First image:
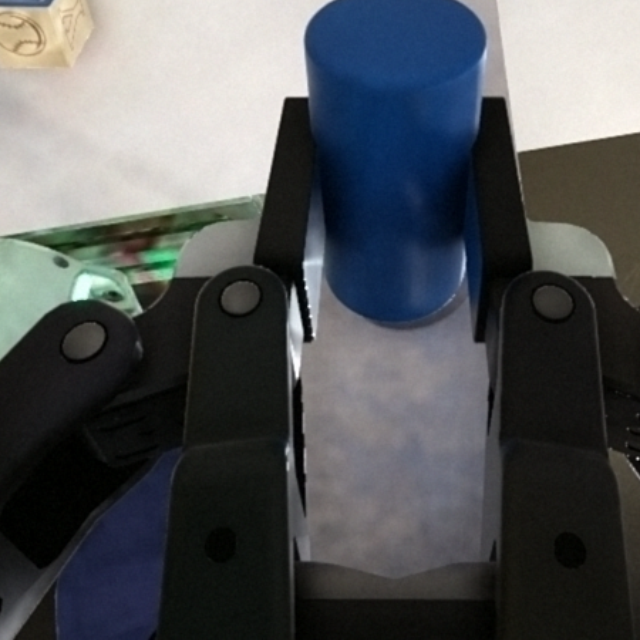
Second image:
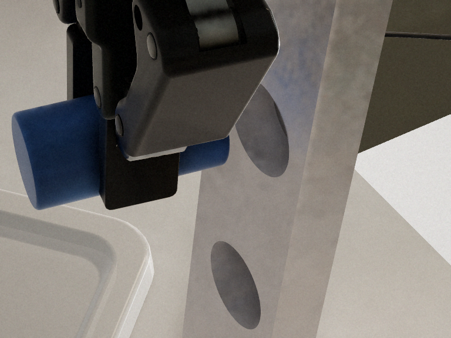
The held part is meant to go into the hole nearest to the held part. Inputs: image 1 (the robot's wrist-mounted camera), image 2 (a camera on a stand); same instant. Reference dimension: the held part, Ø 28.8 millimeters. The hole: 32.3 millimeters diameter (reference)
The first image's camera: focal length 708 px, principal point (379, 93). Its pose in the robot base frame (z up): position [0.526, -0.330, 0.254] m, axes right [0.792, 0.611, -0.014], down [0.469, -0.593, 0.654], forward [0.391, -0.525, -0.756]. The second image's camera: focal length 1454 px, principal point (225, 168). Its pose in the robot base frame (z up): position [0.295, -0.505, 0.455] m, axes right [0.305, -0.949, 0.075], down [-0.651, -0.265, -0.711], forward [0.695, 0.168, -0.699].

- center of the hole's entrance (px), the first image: (408, 266)
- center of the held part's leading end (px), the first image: (393, 265)
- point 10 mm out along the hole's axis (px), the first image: (401, 240)
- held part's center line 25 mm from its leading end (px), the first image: (394, 178)
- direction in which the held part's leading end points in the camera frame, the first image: [0.01, 0.79, 0.61]
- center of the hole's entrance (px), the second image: (259, 127)
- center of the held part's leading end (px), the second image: (214, 117)
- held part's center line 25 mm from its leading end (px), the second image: (133, 136)
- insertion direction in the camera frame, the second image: [0.85, -0.32, 0.42]
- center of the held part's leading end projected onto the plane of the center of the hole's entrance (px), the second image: (263, 99)
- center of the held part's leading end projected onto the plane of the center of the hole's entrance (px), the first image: (408, 311)
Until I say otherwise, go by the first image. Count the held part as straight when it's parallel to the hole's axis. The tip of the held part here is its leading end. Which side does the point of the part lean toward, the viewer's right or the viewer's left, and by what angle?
The viewer's left, 11.5°
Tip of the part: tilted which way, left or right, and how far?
11.5° to the left
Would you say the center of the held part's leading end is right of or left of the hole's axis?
left
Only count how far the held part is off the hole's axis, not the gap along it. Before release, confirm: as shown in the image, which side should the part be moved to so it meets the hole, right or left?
Right
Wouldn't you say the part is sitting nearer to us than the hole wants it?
Yes
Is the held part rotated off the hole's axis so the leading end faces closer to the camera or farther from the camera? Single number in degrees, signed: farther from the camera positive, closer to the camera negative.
-0.4
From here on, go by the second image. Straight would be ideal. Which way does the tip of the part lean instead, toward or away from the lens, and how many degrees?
Toward the lens, 9.7°
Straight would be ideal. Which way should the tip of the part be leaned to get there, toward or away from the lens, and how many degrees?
Away from the lens, 9.7°
